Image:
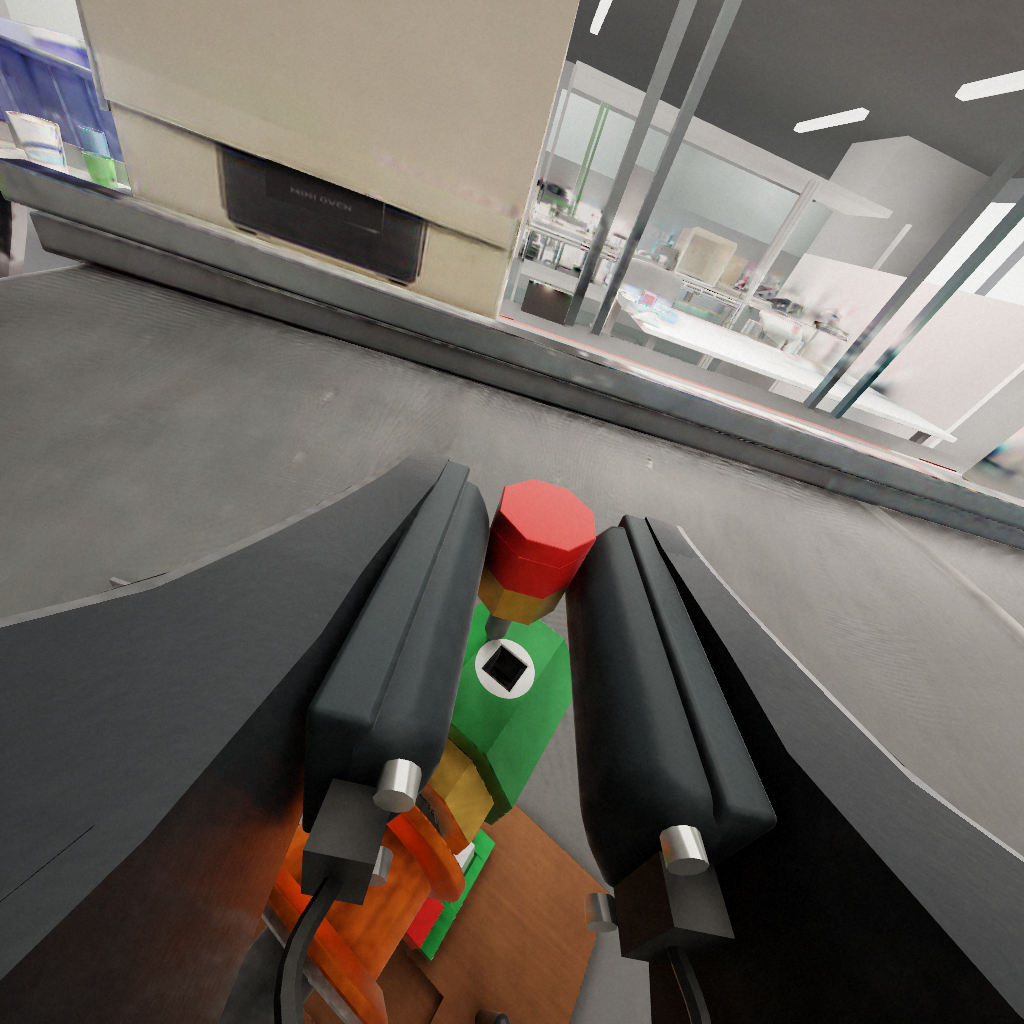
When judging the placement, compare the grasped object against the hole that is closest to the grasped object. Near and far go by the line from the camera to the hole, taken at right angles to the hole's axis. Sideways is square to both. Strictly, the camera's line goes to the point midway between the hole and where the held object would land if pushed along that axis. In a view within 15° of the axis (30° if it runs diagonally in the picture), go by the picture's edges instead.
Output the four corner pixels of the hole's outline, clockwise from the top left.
(502, 646), (526, 666), (509, 689), (483, 667)
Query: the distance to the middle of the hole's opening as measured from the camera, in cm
8.9 cm
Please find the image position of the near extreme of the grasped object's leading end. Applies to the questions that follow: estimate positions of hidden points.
(489, 641)
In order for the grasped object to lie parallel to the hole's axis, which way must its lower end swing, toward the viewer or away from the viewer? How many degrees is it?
1° toward
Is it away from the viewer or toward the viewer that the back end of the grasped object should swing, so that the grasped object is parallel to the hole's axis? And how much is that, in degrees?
1° away
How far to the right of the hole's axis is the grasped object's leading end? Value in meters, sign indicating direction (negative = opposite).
-0.0056
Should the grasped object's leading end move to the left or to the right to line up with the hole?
Right
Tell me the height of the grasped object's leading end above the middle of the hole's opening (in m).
0.0006
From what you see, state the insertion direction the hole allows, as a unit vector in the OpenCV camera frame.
[-0.29, 0.73, 0.62]
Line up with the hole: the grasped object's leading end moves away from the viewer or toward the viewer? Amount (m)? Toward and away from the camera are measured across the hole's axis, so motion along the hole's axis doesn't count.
0.0052 m toward
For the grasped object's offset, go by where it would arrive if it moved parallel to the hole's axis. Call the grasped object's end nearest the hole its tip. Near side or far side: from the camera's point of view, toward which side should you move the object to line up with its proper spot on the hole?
Near side
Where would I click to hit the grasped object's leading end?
(493, 633)
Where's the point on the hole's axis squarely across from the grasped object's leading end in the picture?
(506, 665)
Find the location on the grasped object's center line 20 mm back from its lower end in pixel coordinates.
(519, 576)
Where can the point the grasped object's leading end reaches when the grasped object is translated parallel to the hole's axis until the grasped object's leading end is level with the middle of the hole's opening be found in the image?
(492, 635)
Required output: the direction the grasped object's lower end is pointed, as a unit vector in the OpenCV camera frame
[-0.27, 0.73, 0.63]
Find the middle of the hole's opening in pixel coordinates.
(505, 667)
